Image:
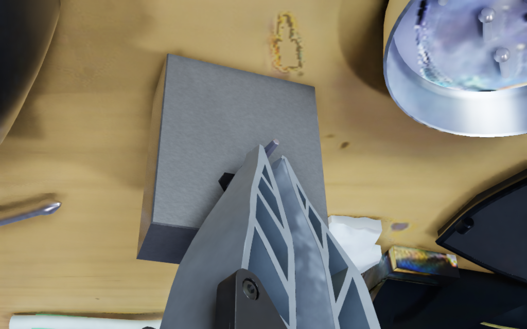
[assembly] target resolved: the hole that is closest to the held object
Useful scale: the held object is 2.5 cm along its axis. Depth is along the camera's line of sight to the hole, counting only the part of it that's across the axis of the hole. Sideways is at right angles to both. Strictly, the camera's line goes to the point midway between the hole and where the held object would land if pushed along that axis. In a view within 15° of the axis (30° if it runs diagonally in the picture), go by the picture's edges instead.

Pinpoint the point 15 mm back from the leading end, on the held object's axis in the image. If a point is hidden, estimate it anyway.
x=258, y=160
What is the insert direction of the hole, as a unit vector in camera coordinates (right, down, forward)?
[-0.34, 0.54, 0.77]
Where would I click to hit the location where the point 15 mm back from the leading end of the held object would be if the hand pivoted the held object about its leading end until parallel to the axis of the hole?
x=251, y=163
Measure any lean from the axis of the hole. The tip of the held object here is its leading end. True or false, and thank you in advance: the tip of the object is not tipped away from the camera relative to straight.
True
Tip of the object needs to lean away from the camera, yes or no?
Yes
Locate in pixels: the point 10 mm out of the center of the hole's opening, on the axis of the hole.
x=240, y=165
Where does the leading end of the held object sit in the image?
x=235, y=190
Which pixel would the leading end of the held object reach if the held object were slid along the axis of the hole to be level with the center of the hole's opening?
x=233, y=194
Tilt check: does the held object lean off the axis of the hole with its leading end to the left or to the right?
left
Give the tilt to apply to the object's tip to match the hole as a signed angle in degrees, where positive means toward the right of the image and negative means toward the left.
+5°
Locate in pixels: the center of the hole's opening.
x=230, y=183
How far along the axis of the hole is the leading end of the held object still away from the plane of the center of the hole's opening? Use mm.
2.4 mm
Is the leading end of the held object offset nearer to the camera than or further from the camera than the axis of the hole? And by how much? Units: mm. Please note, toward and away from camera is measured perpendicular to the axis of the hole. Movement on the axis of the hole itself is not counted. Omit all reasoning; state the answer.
3.1 mm nearer
